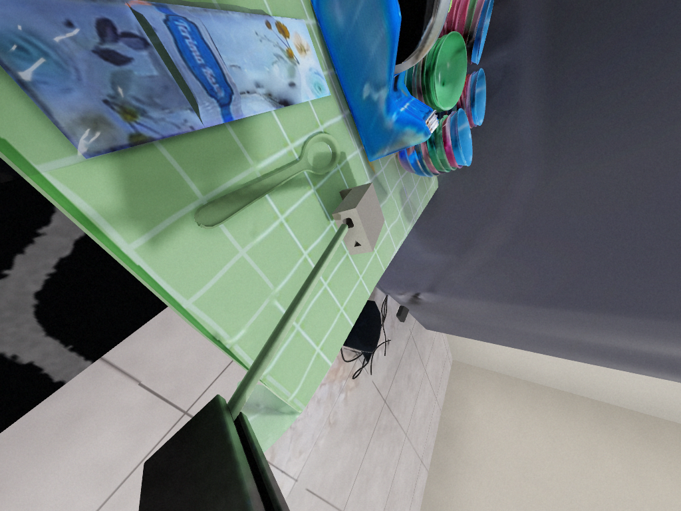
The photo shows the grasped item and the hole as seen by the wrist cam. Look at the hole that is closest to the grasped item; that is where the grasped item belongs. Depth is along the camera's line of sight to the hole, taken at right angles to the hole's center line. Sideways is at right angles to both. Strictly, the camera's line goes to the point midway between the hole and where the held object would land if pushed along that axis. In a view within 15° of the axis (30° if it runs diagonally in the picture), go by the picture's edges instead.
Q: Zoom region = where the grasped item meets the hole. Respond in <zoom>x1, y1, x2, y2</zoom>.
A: <zoom>290, 170, 390, 270</zoom>
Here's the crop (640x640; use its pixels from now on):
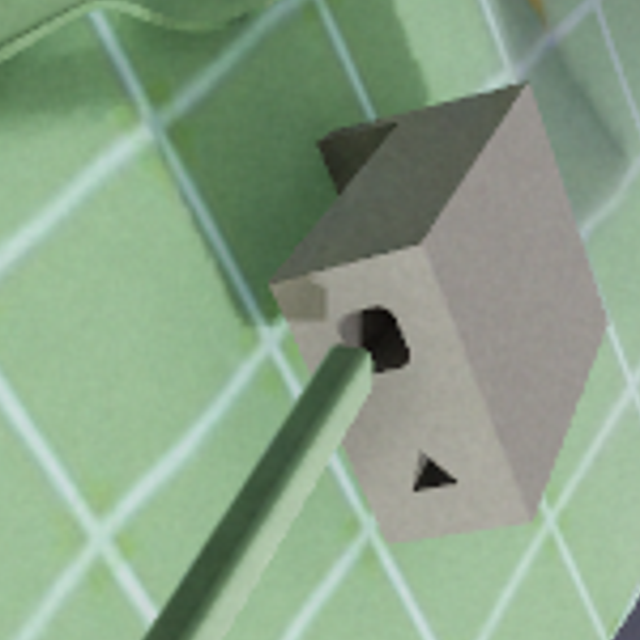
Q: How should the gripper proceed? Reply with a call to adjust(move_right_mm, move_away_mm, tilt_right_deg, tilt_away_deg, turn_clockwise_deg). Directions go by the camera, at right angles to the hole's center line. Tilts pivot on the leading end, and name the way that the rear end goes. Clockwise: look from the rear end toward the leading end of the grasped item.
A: adjust(0.6, 0.3, -1, 0, -23)
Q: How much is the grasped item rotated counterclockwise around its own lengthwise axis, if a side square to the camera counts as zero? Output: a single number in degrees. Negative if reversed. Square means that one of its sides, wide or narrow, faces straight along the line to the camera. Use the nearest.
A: 28
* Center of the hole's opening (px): [373, 341]
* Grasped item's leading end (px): [352, 365]
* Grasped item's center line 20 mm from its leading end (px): [300, 449]
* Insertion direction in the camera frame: [0.33, -0.58, 0.74]
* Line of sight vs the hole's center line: 34°
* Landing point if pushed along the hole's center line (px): [370, 336]
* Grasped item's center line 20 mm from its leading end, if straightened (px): [298, 448]
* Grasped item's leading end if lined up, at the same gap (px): [355, 369]
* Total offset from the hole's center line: 0.7 mm
